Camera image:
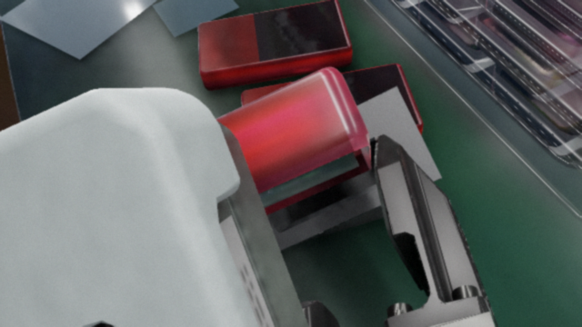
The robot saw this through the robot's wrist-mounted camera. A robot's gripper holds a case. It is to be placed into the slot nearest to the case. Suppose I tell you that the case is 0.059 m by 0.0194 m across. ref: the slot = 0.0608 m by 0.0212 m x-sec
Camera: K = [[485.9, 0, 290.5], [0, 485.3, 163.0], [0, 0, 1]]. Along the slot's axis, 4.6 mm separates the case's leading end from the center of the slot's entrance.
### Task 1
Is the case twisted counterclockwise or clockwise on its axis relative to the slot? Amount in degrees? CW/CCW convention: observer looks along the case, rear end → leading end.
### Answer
Clockwise, 1°

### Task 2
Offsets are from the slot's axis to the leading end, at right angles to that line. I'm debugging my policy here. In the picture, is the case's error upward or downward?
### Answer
Upward

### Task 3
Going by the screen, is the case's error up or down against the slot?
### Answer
The error is up on the screen.

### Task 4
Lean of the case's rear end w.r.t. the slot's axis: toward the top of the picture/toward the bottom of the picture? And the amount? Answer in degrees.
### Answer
Up, 5°

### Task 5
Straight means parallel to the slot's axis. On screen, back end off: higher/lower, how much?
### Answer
Higher, 5°

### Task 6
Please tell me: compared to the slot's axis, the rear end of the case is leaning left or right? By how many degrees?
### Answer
Right, 1°

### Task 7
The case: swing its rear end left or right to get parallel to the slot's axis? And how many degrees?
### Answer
Left, 1°
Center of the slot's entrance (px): (326, 185)
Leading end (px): (303, 175)
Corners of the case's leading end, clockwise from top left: (239, 181), (352, 130), (370, 169), (255, 220)
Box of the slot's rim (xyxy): [258, 135, 398, 234]
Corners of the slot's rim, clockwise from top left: (258, 192), (377, 135), (398, 178), (277, 234)
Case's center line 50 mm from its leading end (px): (283, 170)
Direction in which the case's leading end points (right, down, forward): [0.17, 0.06, 0.98]
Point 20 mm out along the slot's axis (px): (321, 188)
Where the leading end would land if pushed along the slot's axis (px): (305, 175)
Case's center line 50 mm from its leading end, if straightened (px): (281, 182)
